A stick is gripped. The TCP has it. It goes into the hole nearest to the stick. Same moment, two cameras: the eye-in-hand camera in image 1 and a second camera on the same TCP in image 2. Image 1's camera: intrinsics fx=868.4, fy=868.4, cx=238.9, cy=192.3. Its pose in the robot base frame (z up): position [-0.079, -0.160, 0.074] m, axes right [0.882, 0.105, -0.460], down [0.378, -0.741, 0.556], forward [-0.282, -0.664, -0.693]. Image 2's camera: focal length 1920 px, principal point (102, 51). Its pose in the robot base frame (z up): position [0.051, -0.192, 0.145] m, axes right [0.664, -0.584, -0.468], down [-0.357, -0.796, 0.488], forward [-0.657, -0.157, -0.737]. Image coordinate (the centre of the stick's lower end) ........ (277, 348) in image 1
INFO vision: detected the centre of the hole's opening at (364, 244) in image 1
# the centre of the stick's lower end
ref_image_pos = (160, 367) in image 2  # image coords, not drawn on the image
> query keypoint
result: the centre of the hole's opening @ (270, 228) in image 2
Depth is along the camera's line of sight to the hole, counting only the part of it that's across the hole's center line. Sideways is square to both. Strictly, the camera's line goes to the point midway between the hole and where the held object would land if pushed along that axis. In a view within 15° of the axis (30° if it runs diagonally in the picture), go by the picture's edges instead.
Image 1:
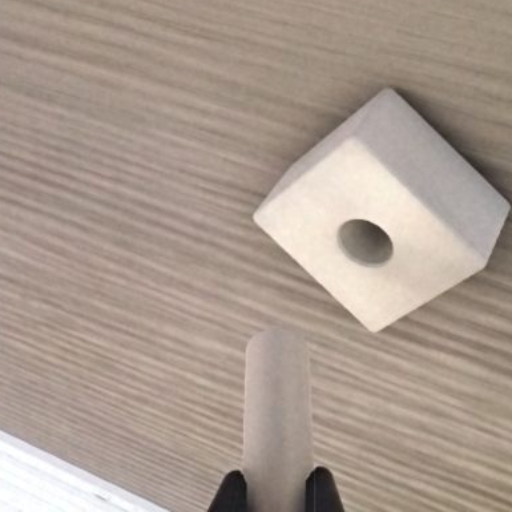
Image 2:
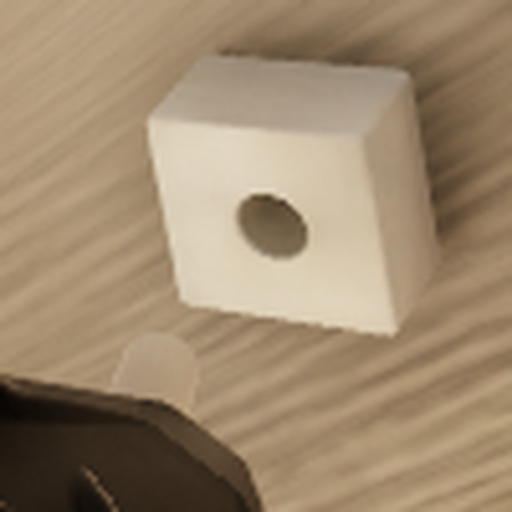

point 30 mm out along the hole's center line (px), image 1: (286, 373)
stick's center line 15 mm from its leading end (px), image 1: (278, 436)
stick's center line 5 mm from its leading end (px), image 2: (154, 386)
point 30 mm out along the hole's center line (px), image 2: (162, 377)
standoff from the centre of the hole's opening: 26.3 mm
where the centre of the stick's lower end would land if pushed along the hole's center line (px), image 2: (254, 238)
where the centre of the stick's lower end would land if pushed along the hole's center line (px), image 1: (346, 239)

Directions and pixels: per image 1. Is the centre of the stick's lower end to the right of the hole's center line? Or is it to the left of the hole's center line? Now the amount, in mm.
2.9 mm left

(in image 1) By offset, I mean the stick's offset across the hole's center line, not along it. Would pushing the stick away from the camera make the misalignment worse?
Yes

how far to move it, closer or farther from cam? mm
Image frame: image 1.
closer, 1.1 mm

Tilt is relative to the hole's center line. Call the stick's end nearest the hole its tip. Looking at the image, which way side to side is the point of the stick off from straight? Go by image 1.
Left

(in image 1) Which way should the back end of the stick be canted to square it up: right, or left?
It should be canted left.
